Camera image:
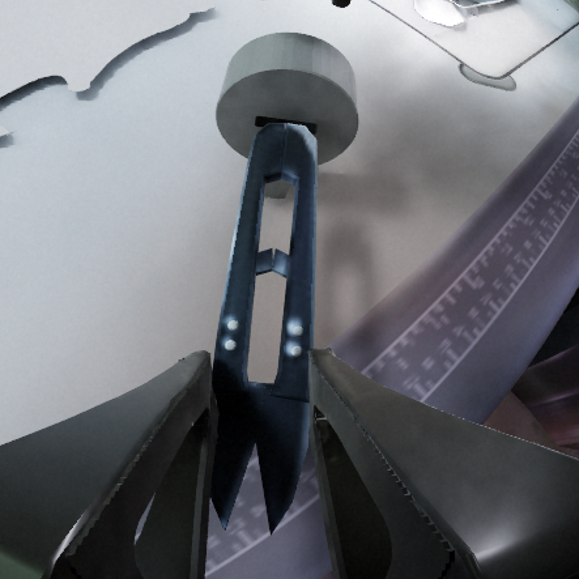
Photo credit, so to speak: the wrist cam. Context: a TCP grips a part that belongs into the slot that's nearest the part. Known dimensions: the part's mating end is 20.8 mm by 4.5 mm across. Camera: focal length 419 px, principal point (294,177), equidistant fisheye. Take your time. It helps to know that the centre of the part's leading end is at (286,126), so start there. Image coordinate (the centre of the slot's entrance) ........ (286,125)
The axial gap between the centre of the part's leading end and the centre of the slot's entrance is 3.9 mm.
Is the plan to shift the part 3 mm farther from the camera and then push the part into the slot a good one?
Not yet. Turn the part 5° clockwise, as seen from its tail end. Then make that move, and push it straight in.
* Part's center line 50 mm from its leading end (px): (272,264)
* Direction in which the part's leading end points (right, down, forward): [0.06, -0.79, 0.61]
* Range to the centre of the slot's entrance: 14.4 cm
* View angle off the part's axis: 46°
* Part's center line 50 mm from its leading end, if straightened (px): (273,265)
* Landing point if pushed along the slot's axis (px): (287,118)
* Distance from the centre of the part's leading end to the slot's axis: 3 mm
